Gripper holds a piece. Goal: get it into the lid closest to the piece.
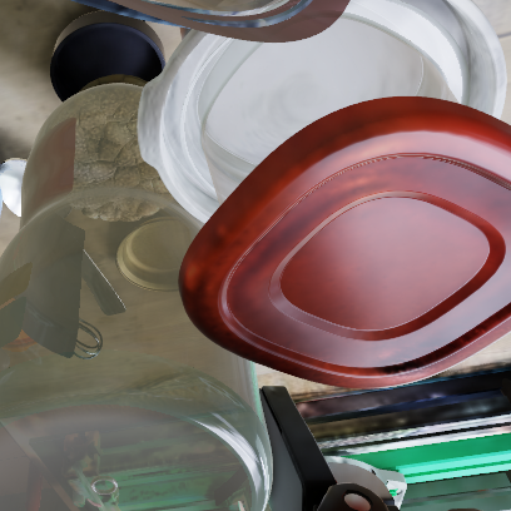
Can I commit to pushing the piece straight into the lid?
Not yet. Tilt the piece's back end 9° away from the camera, pivoting on its leading end. Move the piece 7.5 mm left and 18.9 mm toward the camera. Then push it straight in.
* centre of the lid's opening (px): (108, 75)
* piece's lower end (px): (119, 122)
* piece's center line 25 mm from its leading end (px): (119, 145)
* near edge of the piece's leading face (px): (122, 73)
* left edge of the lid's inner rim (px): (53, 72)
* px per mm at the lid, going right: 1.8
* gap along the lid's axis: 17.6 mm
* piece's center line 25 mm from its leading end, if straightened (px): (119, 151)
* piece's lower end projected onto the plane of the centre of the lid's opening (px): (120, 104)
